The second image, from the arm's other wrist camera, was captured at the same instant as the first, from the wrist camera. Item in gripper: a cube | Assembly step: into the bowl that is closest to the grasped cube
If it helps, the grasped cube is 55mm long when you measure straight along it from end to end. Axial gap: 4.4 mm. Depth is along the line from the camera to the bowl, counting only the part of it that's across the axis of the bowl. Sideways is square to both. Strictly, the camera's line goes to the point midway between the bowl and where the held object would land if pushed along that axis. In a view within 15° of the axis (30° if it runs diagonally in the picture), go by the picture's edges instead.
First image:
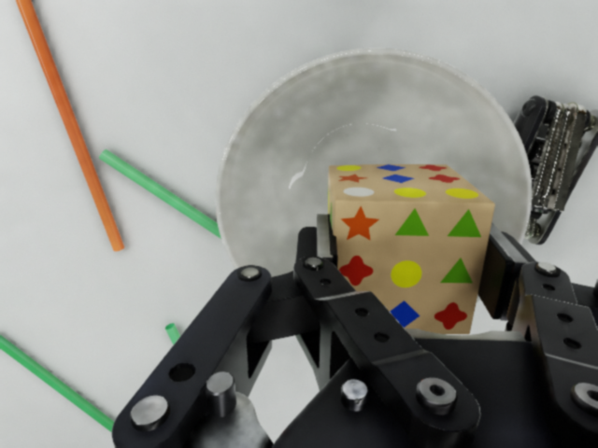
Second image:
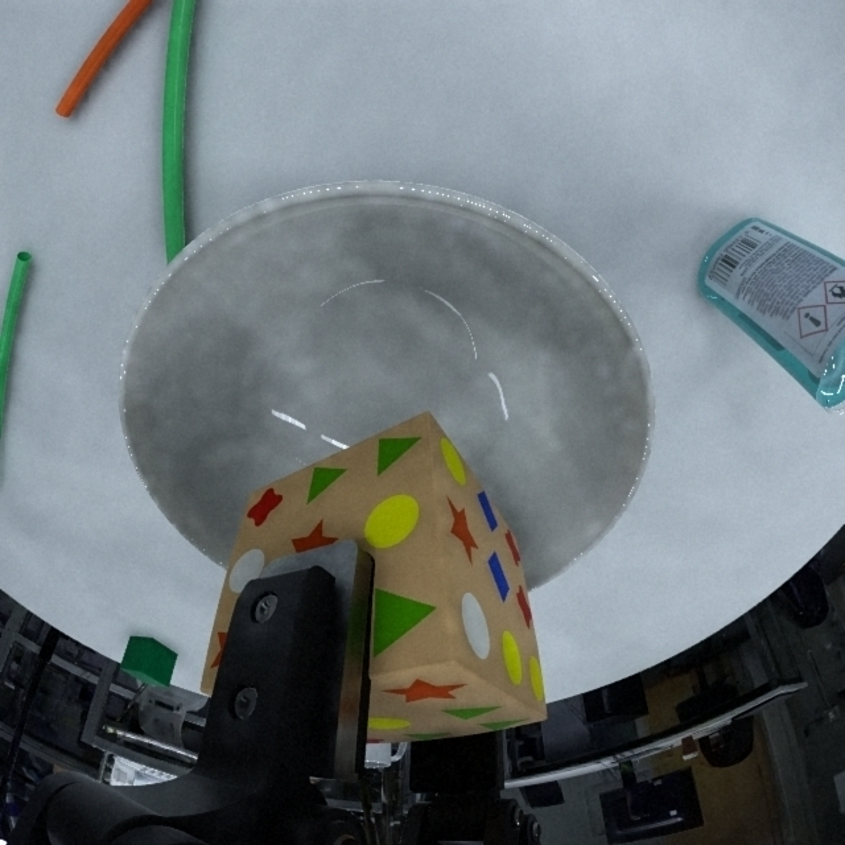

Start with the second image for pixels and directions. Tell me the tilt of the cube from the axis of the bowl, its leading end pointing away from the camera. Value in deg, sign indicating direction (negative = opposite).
0.3
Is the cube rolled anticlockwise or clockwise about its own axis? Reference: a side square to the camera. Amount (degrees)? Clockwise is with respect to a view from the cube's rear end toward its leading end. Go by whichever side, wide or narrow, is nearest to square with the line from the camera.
Anticlockwise, 33.0 degrees
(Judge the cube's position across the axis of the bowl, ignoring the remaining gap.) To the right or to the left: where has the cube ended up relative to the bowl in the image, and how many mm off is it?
To the right, 4.0 mm
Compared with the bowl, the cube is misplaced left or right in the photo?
Right
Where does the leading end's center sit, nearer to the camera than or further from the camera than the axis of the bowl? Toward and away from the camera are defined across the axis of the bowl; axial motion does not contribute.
Further
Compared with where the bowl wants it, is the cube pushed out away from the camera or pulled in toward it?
Pushed out
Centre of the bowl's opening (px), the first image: x=369, y=215
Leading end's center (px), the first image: x=383, y=218
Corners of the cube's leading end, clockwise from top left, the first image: x=328, y=163, x=447, y=163, x=434, y=268, x=327, y=267
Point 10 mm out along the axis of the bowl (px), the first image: x=371, y=223
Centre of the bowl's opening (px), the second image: x=376, y=491
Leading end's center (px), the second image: x=389, y=517
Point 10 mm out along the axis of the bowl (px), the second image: x=373, y=520
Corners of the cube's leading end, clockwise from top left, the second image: x=250, y=489, x=431, y=406, x=516, y=536, x=364, y=585
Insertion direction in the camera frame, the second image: [0.00, -0.62, 0.79]
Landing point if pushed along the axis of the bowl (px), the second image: x=390, y=505
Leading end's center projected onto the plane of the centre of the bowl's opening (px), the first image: x=382, y=215
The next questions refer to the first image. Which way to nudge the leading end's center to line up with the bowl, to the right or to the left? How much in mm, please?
Left, 6.2 mm
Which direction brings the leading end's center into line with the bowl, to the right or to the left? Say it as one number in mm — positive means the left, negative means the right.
6.2
